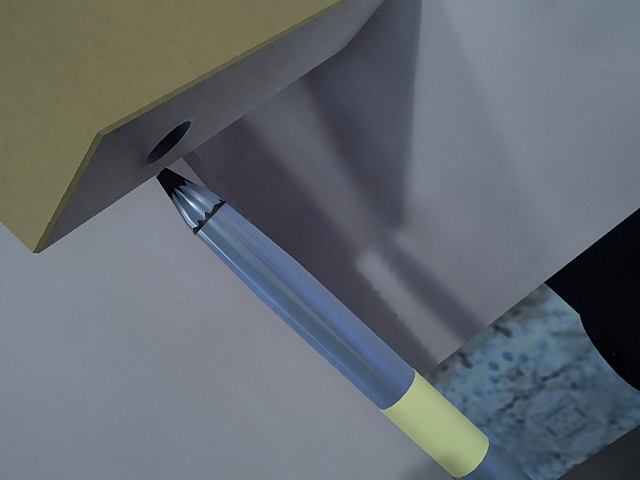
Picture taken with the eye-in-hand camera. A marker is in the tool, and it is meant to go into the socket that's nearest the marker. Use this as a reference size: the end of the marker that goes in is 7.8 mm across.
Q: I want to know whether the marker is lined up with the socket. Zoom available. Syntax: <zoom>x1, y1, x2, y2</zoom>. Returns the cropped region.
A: <zoom>90, 60, 360, 330</zoom>
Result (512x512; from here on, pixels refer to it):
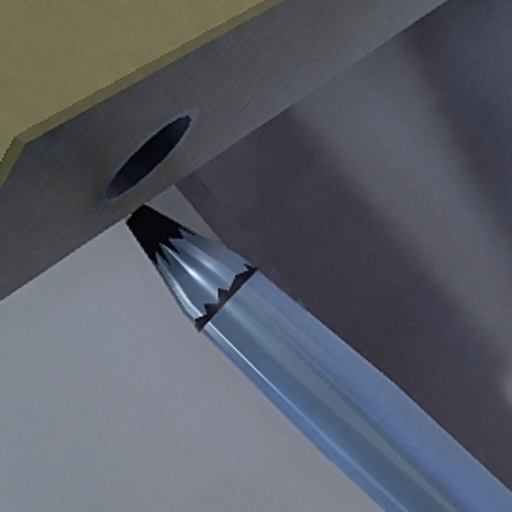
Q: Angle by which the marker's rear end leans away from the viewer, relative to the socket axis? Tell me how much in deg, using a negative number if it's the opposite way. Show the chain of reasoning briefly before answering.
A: Leading end at (134, 213)
30 mm back along its center line: (402, 458)
If it were straight, that would be at (394, 471)
The difference has a component of 2.4 px away from the viewer
At about 1.16 px/mm, that's 2.4 / 1.16 = 2.1 mm
Its rear end leans asin(2.1 / 30) = 4° that way, so its leading end points toward the viewer
Final answer: +4
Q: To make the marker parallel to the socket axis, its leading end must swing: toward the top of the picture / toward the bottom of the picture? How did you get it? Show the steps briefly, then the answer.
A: Leading end at (134, 213)
30 mm back along its center line: (402, 458)
If it were straight, that would be at (394, 471)
The difference has a component of 14.5 px toward the top of the picture
At about 11.99 px/mm, that's 14.5 / 11.99 = 1.2 mm
Its rear end leans asin(1.2 / 30) = 2° that way, so its leading end points toward the bottom of the picture
Final answer: up
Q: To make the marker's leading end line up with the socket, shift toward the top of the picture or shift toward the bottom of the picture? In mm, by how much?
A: up, 4.0 mm
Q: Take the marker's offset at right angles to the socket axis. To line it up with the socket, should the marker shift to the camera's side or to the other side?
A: the camera's side
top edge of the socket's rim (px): (190, 116)
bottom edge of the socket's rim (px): (105, 198)
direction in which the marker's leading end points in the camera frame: [-0.72, -0.68, -0.12]
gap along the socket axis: 2.0 mm
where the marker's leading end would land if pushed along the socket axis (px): (117, 195)
